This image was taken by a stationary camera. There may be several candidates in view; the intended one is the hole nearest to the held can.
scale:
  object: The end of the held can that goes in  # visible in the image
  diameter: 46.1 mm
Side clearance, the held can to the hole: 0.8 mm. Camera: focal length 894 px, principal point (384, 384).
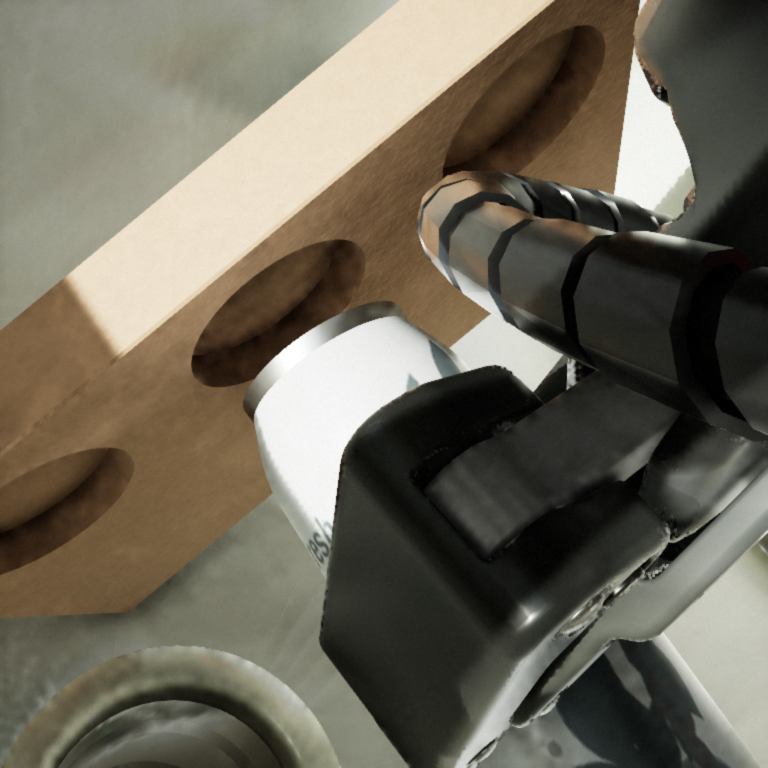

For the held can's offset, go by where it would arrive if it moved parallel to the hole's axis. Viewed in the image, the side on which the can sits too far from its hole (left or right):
Right
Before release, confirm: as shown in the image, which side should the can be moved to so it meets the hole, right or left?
Left
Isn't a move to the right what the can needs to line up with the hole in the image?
No
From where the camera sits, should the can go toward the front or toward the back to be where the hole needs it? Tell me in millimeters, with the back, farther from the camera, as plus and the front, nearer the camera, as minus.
-3.0 mm
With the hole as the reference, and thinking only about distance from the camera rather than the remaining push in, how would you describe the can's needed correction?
Closer to the camera
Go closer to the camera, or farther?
Closer.
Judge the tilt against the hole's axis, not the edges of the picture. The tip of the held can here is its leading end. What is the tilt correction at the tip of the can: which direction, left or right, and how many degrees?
Left, 4°
